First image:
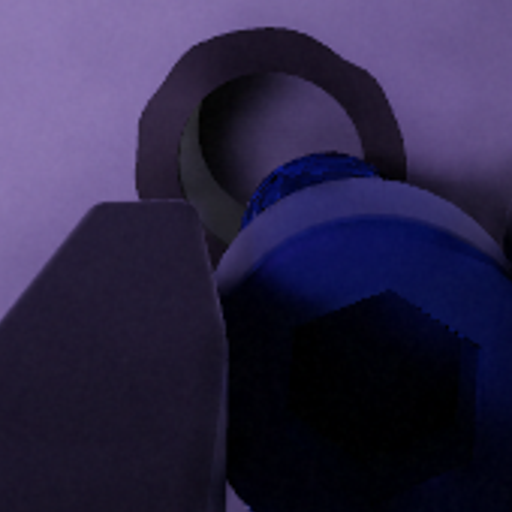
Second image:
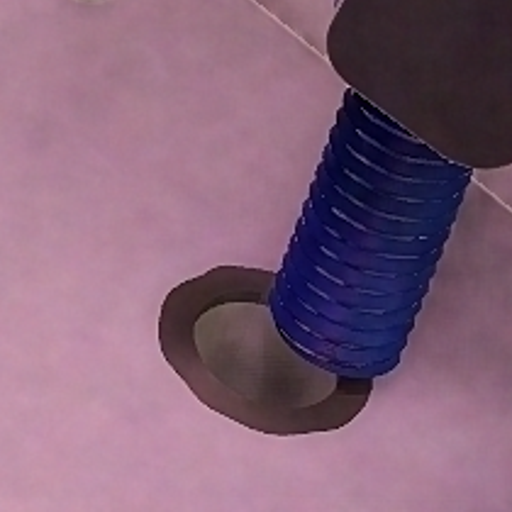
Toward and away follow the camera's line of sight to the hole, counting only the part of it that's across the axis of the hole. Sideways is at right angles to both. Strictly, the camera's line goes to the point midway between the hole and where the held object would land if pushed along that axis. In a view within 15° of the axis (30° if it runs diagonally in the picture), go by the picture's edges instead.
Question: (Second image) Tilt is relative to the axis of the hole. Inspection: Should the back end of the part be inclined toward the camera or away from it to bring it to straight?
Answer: The back end should be inclined 6° toward the camera.
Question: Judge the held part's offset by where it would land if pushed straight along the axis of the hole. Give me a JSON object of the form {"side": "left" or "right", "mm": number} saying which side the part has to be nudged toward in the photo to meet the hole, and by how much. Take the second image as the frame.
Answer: {"side": "left", "mm": 3.1}
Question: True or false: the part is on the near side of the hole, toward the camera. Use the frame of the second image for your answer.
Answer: False
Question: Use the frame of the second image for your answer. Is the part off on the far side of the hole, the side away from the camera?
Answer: Yes
